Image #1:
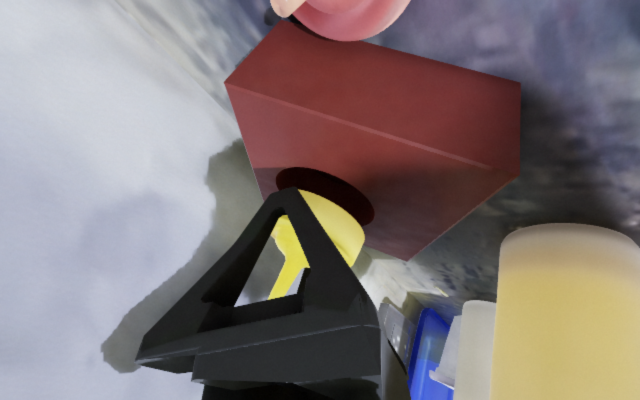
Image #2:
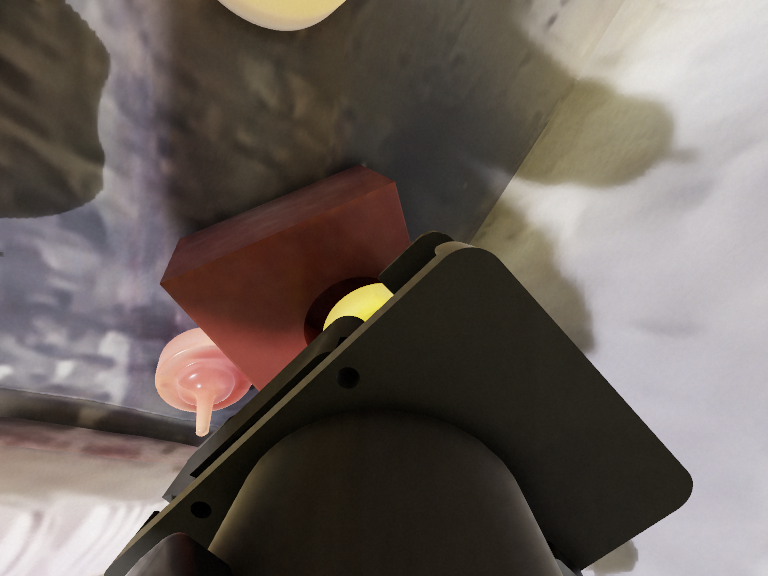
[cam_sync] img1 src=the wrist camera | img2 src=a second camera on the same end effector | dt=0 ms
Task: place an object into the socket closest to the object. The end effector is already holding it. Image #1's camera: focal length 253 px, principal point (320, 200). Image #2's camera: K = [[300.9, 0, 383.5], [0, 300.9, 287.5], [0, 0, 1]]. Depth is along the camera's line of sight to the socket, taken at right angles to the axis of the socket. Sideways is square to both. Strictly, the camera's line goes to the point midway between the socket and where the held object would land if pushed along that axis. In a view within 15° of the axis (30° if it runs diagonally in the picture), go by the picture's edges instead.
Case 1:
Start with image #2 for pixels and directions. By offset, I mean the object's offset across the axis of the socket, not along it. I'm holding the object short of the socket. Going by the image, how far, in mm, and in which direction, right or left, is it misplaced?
7.0 mm, right

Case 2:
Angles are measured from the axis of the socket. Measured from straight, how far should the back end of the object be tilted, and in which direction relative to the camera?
4.2°, toward the camera

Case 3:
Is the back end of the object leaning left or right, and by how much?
Left, 2.5°

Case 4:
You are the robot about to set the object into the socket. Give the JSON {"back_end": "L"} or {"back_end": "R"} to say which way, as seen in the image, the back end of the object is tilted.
{"back_end": "L"}
